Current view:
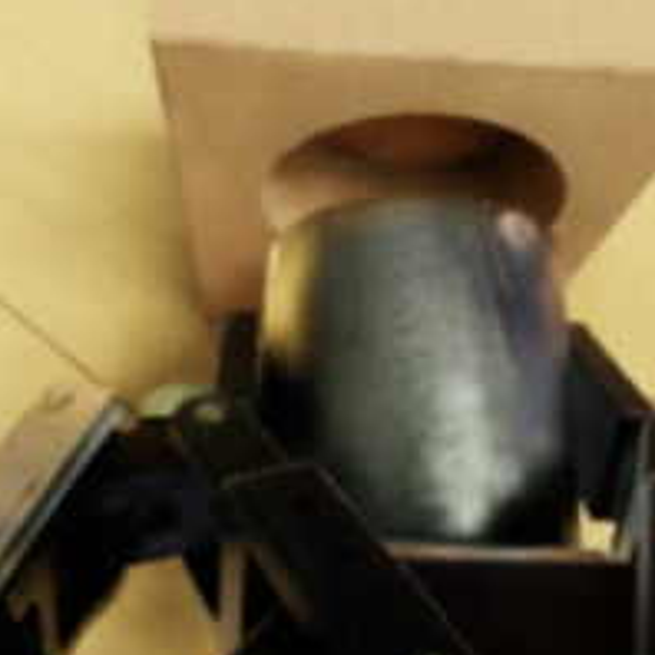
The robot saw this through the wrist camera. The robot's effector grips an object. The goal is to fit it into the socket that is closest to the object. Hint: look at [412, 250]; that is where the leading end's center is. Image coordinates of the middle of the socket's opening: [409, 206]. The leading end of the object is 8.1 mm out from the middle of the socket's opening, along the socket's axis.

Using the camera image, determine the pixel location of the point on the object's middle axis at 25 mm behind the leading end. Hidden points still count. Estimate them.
[410, 372]
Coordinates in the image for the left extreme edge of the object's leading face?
[272, 251]
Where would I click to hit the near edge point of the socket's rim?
[411, 113]
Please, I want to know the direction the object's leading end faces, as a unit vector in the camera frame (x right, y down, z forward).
[0.05, -0.97, 0.24]
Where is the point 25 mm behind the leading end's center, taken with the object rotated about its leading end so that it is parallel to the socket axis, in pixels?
[410, 368]
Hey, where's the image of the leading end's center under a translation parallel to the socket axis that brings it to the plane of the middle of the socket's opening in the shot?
[412, 214]
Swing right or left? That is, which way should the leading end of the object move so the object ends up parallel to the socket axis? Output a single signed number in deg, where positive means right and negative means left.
0
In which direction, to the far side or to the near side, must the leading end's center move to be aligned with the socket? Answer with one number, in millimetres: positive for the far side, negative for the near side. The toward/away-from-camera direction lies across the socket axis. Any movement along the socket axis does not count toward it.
-3.1
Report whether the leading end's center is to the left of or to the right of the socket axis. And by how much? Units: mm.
0.5 mm right
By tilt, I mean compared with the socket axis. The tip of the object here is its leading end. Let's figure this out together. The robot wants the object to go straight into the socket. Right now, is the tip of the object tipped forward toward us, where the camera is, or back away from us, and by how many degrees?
Forward toward us, 6 degrees.
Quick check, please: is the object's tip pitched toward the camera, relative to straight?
Yes
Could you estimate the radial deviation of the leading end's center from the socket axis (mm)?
3.1
